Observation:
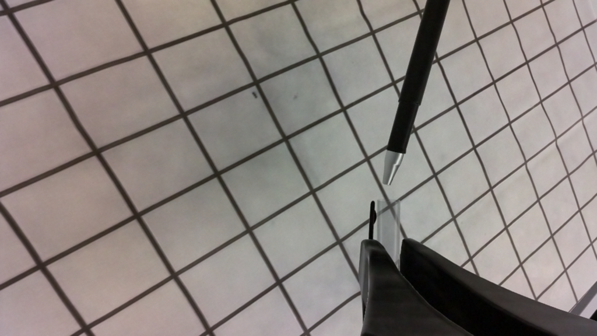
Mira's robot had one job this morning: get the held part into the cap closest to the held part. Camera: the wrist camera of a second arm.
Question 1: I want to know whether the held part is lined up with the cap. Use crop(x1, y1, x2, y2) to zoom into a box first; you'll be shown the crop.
crop(340, 130, 440, 230)
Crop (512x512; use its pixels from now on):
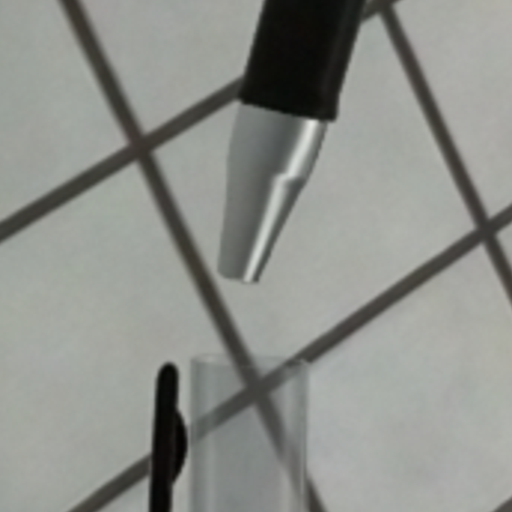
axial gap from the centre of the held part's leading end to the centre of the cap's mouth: 6.8 mm
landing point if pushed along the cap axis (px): (235, 356)
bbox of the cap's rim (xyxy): [193, 354, 304, 367]

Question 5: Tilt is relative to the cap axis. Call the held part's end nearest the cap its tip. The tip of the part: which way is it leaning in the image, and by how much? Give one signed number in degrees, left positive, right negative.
14°

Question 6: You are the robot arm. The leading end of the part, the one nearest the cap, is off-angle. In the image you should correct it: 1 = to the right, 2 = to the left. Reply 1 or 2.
1

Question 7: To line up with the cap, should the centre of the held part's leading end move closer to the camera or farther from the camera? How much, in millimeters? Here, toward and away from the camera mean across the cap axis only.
Hard to tell from this view: probably between 8.0 mm closer and 2.0 mm farther. I'd look again from closer, or from another side.
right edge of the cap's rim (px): (304, 363)
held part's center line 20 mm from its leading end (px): (298, 58)
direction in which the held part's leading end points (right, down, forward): [-0.22, 0.96, 0.15]
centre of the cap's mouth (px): (248, 360)
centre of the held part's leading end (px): (236, 279)
